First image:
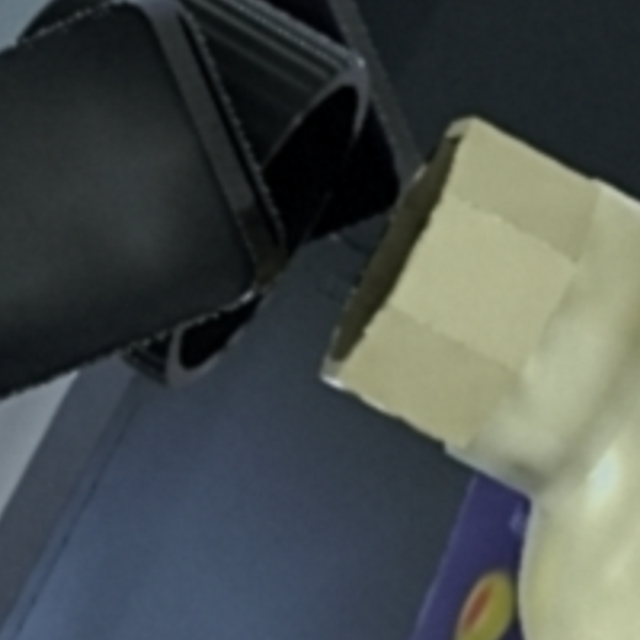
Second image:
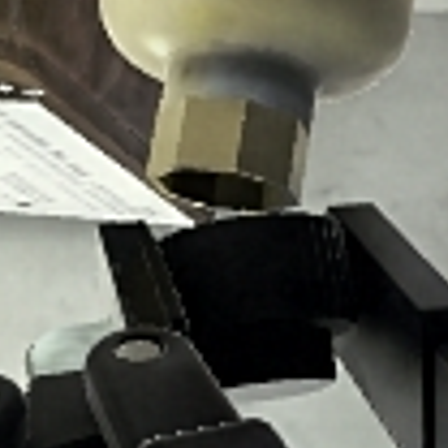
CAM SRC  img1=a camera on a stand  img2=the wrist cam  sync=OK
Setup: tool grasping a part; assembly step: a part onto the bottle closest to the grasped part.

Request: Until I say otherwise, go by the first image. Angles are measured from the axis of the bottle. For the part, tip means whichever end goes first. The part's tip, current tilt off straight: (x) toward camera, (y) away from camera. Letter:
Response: x
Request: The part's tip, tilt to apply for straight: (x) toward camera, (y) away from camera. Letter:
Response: y
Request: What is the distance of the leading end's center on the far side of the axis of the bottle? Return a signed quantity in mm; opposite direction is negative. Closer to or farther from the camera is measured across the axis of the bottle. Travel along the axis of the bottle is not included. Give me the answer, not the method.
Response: +4.2
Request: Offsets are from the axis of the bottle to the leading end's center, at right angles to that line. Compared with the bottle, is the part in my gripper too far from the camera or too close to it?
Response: It's too far from the camera.
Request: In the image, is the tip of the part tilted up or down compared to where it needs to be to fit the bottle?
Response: down
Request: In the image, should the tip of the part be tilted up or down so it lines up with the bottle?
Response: up
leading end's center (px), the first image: (270, 227)
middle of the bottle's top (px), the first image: (394, 248)
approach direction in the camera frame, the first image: [0.87, 0.47, 0.12]
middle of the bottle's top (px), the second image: (222, 190)
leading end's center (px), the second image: (240, 242)
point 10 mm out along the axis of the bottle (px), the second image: (211, 257)
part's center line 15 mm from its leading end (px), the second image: (258, 350)
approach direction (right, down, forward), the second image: [0.20, -0.93, 0.30]
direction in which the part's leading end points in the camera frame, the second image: [-0.10, -0.93, 0.36]
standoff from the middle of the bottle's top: 8.0 mm
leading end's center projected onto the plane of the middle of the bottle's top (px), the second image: (248, 187)
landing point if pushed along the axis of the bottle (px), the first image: (368, 280)
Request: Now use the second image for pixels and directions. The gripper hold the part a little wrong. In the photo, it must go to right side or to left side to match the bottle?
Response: Left side
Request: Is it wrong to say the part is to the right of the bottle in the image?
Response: No
